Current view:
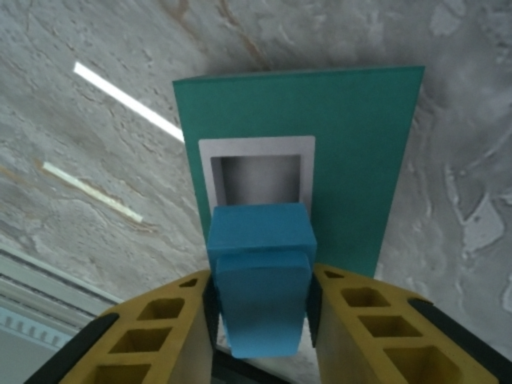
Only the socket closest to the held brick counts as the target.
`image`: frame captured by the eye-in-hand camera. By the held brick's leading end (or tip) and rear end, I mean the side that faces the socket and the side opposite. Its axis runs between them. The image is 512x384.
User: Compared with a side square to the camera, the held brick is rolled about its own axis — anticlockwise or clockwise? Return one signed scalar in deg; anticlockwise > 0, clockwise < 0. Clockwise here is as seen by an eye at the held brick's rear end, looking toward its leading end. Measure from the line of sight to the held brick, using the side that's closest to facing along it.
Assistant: -1
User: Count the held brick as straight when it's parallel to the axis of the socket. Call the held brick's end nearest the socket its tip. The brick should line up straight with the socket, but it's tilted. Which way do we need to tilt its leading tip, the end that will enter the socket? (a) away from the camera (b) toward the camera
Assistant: a
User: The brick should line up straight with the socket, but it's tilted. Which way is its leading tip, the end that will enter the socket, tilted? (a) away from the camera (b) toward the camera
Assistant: b
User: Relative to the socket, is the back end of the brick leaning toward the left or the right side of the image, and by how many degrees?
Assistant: Toward the right side, 7 degrees
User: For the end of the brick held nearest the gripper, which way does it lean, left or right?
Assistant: right
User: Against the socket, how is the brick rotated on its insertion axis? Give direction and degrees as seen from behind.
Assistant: Clockwise 2°
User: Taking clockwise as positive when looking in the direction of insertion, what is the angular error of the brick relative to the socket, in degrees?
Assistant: 2°
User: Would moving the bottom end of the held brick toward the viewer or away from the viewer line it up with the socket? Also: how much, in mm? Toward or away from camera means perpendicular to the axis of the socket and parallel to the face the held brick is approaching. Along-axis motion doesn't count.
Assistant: Toward, 11.4 mm
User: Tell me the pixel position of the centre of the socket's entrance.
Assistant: (260, 229)
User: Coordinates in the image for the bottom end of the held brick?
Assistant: (260, 263)
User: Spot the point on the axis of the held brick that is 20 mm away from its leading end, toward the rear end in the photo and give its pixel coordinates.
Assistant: (263, 309)
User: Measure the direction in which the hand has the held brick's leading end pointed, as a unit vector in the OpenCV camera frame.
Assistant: [-0.03, -0.58, 0.81]
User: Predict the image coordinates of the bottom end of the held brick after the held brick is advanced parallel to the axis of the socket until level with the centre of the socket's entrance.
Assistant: (262, 249)
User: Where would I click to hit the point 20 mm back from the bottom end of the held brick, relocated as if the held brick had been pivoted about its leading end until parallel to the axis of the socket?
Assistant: (257, 304)
